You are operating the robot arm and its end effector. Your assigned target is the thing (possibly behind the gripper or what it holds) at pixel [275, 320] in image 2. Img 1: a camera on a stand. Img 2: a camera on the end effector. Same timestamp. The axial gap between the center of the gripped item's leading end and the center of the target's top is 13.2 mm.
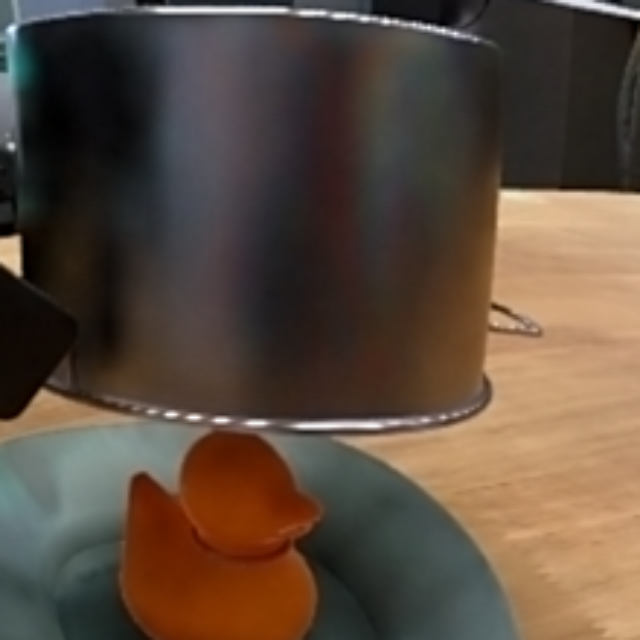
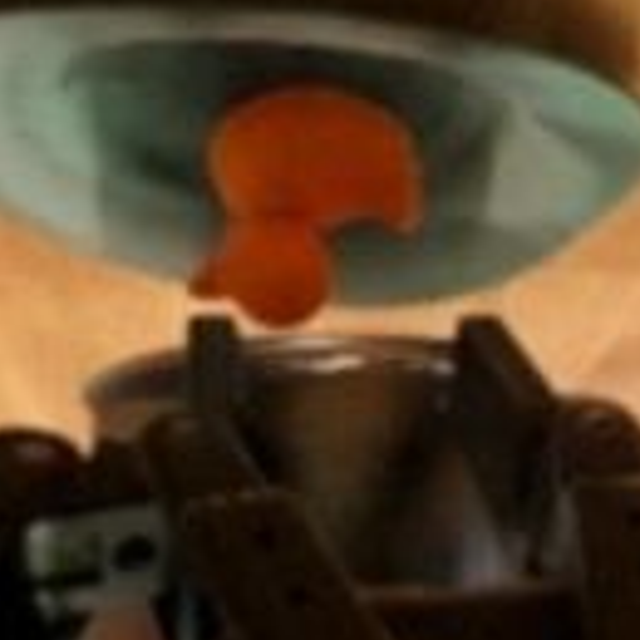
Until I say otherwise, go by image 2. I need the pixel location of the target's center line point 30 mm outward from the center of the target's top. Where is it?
(262, 455)

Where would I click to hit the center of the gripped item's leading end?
(304, 395)

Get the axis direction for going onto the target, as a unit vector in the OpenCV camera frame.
[0.11, -0.85, 0.51]

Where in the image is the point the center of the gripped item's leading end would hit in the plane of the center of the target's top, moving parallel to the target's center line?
(309, 339)

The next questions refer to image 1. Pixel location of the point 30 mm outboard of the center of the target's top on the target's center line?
(233, 300)

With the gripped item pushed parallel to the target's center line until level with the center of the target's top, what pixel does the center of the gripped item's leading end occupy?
(253, 416)

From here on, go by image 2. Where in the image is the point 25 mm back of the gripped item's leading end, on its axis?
(308, 509)

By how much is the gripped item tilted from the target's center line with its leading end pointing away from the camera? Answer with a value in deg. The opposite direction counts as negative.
-5.1

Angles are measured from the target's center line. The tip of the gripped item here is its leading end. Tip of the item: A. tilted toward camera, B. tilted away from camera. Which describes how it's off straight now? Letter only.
A

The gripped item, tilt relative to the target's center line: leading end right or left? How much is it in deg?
left, 6.8°

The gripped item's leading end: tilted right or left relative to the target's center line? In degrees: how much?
left, 6.8°

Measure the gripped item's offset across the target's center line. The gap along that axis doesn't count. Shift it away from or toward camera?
Toward

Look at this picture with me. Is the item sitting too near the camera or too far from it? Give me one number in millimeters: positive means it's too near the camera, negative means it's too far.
-8.9 mm

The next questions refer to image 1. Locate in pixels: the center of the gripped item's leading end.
(254, 359)

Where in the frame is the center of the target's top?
(233, 439)

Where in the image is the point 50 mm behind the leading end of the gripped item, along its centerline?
(255, 115)

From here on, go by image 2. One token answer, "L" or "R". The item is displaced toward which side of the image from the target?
R

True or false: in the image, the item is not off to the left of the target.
True
